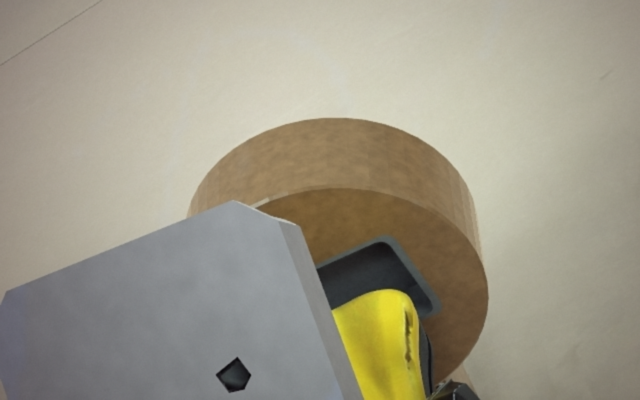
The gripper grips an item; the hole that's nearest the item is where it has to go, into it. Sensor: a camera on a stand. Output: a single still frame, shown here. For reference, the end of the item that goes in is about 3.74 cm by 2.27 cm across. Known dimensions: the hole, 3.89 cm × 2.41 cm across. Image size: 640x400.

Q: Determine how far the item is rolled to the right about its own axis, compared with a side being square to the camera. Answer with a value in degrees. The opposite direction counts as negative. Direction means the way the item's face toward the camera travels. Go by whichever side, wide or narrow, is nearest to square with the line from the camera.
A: -6.5
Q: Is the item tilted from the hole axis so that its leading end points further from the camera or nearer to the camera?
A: nearer
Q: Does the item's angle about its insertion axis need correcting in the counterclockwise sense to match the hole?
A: Yes.
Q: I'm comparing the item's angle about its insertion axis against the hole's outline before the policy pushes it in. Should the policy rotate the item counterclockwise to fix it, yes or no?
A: Yes.
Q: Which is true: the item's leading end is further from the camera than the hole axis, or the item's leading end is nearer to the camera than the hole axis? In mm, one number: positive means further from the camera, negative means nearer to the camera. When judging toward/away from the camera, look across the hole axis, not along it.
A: -0.1
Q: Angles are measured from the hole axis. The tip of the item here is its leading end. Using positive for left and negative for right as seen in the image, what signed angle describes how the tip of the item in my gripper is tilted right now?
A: 8.8°
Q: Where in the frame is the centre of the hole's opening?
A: (335, 307)
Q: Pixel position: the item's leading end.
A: (336, 325)
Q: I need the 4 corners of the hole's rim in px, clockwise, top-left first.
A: (234, 306), (386, 237), (436, 309), (287, 374)
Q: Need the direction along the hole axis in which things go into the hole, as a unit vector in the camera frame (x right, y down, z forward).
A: [-0.03, -0.61, 0.79]
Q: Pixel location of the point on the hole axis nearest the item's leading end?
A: (336, 325)
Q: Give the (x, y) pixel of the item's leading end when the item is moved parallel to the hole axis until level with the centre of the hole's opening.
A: (335, 307)
